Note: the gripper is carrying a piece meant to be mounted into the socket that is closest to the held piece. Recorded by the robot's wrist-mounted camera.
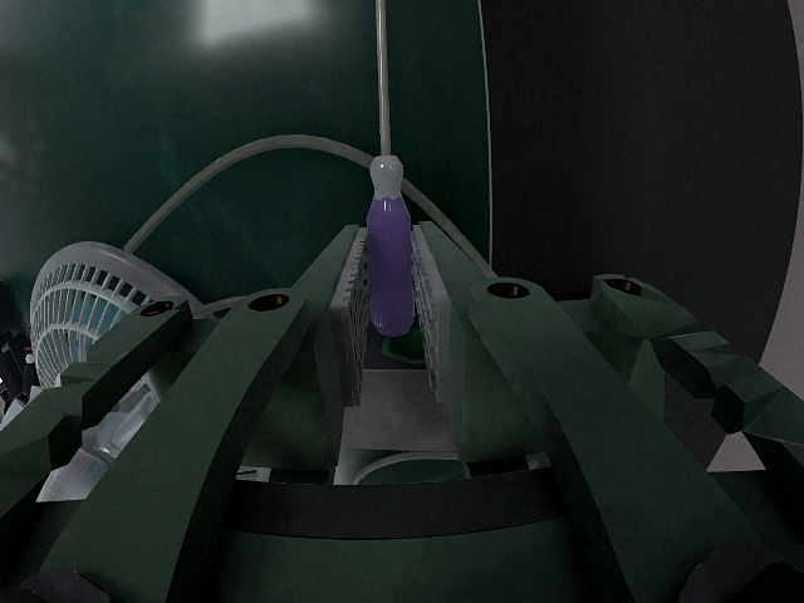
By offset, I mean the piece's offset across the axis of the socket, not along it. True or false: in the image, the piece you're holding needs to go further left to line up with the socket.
False

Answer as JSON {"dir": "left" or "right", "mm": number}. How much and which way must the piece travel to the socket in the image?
{"dir": "right", "mm": 8.4}

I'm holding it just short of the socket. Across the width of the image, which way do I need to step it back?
To the right.

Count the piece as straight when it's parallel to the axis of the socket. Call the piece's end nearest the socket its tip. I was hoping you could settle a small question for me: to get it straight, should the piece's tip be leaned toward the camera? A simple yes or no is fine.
No

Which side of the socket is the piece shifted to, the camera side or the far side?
The far side, 8.5 mm.

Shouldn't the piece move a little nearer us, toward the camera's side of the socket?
Yes

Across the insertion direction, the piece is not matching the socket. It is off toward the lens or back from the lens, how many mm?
Back from the lens, 8.5 mm.
